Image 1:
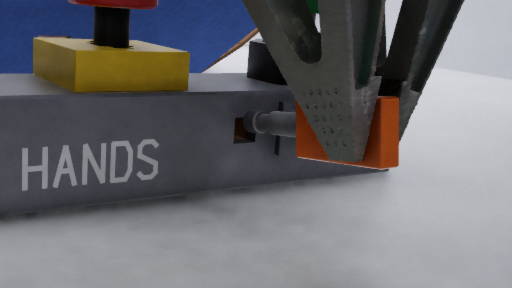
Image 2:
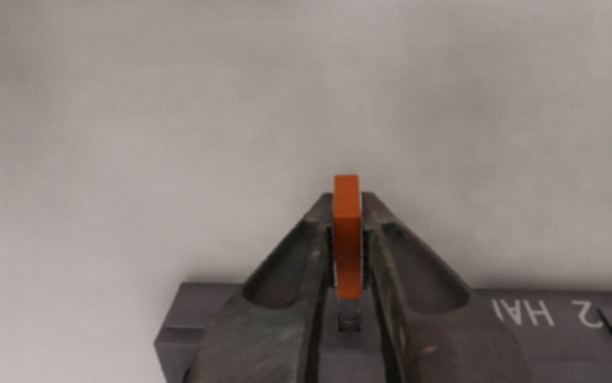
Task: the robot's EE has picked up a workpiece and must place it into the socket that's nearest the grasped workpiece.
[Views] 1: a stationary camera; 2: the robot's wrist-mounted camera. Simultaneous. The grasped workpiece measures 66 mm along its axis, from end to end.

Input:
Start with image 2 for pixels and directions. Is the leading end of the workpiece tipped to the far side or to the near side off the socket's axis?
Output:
far side
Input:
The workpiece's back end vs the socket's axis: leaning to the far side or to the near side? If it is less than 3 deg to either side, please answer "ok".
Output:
near side
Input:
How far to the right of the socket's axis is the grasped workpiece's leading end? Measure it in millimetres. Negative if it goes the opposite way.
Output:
0
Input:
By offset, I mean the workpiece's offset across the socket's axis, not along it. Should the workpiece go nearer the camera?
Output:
No
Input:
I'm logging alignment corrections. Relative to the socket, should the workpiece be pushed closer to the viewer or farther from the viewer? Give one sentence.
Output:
It should be pushed farther from the viewer.
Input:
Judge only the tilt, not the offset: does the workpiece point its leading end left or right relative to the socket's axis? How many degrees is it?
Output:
right, 1.0 deg
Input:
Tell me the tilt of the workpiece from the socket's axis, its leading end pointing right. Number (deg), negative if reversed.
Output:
1.0
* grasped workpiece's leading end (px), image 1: (251, 121)
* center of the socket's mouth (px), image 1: (245, 130)
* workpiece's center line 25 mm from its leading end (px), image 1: (296, 124)
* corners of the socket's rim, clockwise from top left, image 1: (235, 117), (257, 116), (254, 142), (233, 143)
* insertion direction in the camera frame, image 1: [-0.57, -0.22, 0.79]
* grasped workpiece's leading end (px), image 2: (350, 323)
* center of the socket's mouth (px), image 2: (349, 322)
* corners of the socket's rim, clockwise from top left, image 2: (337, 313), (360, 314), (361, 332), (337, 331)
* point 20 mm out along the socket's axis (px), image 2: (349, 285)
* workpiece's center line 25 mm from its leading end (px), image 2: (348, 282)
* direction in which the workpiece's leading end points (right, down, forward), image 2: [0.08, 0.77, 0.63]
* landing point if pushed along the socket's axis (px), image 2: (350, 330)
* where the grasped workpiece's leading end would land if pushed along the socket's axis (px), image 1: (245, 118)
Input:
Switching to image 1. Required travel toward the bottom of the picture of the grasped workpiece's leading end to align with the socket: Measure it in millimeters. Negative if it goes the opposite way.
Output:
4
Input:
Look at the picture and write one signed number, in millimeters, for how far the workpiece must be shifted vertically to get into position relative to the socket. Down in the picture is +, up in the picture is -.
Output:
+4 mm
